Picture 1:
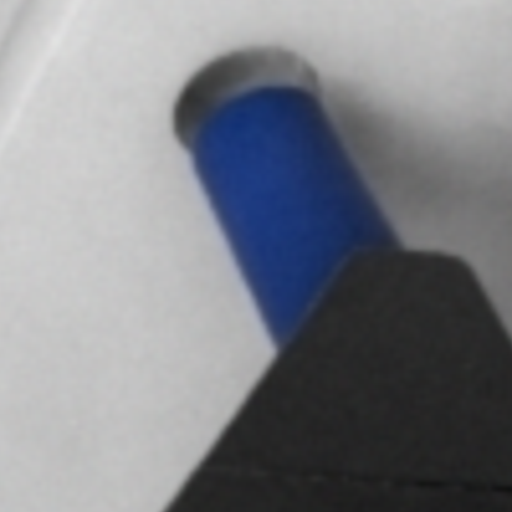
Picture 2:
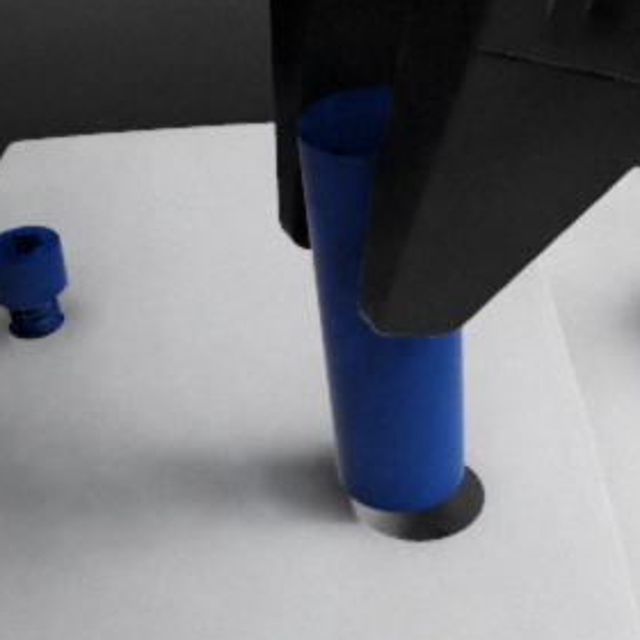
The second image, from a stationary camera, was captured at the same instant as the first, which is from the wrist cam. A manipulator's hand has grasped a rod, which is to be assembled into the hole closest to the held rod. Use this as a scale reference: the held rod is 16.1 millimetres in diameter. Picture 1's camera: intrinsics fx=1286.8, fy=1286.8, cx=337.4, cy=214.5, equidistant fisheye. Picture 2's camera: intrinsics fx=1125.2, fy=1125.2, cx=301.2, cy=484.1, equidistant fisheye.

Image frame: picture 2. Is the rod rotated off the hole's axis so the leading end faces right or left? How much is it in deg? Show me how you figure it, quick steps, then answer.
Leading end at (401, 469)
30 mm back along its center line: (387, 272)
If it were straight, that would be at (401, 265)
The difference has a component of 13.8 px left
At about 9.08 px/mm, that's 13.8 / 9.08 = 1.5 mm
Its rear end leans asin(1.5 / 30) = 3° that way, so its leading end points right
Answer: right, 3°

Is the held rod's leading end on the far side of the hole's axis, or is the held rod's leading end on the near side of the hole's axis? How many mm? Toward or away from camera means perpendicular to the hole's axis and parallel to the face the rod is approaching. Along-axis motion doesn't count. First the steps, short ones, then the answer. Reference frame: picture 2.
Picture 2: leading end at (401, 469), hole at (417, 493)
Picture 1: leading end at (259, 139), hole at (248, 109)
Let g be the gap along the axis, d the offset away from picture 2's camera, and s the offset to the right in picture 2
s ≈ -2.1 mm
In picture 2 it looks 3.0 mm out along the axis: 0.74 g + 0.67 d + 0.01 s = 3.0
In picture 1 it looks -0.1 mm across the axis (right is positive): -0.77 d - 0.64 s = -0.1
Solving: g = 2.4 mm, d = 1.9 mm
Answer: far side, 1.9 mm

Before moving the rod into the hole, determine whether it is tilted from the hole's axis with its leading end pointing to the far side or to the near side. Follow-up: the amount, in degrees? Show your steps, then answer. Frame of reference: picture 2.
If it were straight, the rod would be seen about 49° from end-on
It's seen about 46° from end-on
Its rear end leans 49 - 46 = 3° to the near side, so its leading end points to the far side
Answer: far side, 3°
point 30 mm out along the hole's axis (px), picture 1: (330, 312)
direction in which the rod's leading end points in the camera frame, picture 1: [-0.37, -0.68, 0.64]
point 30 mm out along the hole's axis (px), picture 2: (420, 292)
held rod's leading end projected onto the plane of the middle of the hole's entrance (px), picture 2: (401, 483)
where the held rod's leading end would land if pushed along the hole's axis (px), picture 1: (254, 126)
